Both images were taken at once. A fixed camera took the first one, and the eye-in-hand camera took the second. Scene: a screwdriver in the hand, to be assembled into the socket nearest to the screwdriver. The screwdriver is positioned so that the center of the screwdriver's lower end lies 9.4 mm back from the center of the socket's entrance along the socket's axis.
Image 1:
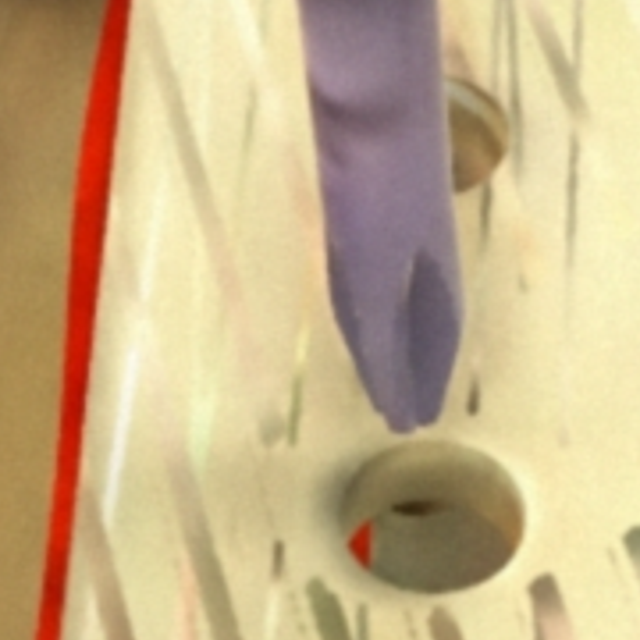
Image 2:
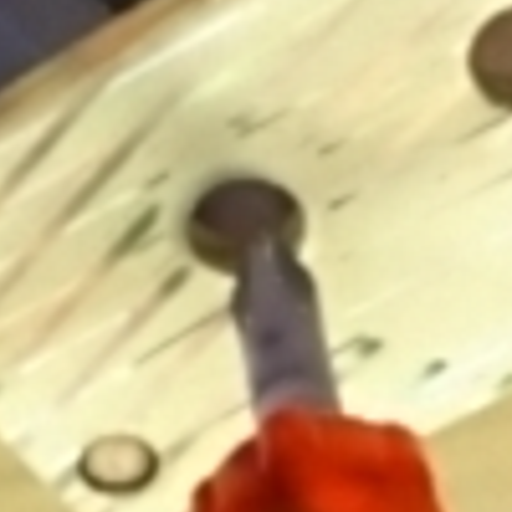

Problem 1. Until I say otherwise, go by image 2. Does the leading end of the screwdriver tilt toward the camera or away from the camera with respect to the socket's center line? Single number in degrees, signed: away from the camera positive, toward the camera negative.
7
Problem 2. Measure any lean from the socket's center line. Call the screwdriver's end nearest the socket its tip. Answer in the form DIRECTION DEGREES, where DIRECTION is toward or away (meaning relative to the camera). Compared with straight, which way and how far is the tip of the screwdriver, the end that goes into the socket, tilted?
away 7
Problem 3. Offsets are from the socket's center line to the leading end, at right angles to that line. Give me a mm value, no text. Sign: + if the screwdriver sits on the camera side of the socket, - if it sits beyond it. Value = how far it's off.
3.4
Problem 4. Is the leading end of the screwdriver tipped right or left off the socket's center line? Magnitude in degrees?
2° left
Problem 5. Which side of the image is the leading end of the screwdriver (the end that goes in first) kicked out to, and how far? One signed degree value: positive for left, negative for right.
2°
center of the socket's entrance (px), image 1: (433, 513)
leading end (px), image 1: (409, 415)
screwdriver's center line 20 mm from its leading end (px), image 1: (390, 238)
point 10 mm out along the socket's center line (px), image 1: (437, 443)
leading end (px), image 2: (263, 249)
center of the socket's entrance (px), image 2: (247, 229)
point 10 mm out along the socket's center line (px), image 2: (253, 276)
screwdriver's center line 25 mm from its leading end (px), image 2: (285, 355)
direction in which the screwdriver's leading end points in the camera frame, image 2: [-0.02, -0.64, 0.77]
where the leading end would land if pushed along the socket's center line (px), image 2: (257, 205)
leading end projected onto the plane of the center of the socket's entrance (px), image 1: (406, 482)
